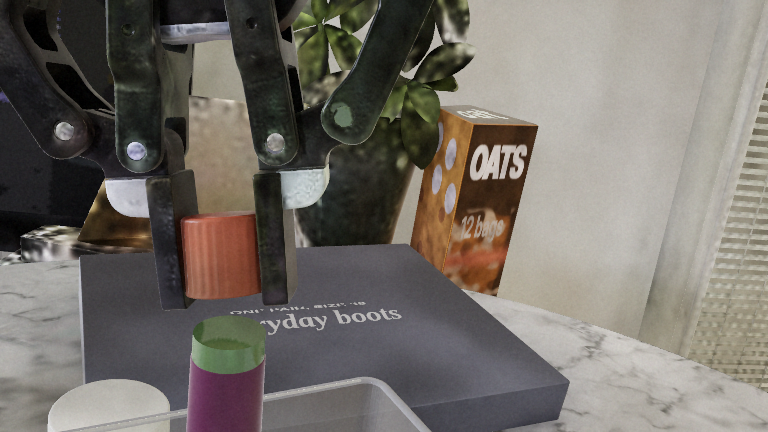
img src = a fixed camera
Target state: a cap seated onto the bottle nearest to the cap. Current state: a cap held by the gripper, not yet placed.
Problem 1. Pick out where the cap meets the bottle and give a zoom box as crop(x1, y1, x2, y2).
crop(120, 160, 350, 390)
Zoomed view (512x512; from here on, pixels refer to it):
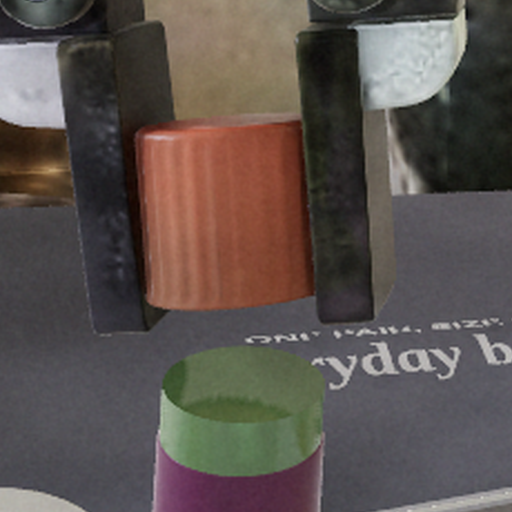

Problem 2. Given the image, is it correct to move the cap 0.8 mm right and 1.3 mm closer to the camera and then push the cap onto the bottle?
Not yet. Tilt the cap's upper end 7° right and 15° closer to the camera, pivoting on its leading end. Then make that move, and slide it straight on.

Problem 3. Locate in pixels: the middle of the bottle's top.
[244, 382]

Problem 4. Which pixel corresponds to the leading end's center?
[243, 291]

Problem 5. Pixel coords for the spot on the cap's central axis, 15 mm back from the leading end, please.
[235, 174]

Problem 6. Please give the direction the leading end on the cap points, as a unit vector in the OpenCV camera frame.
[0.05, 1.00, 0.09]

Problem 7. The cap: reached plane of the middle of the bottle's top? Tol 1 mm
No

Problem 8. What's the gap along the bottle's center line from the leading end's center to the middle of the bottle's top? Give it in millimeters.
12.3 mm

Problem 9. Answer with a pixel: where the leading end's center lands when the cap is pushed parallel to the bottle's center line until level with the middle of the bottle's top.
[238, 377]
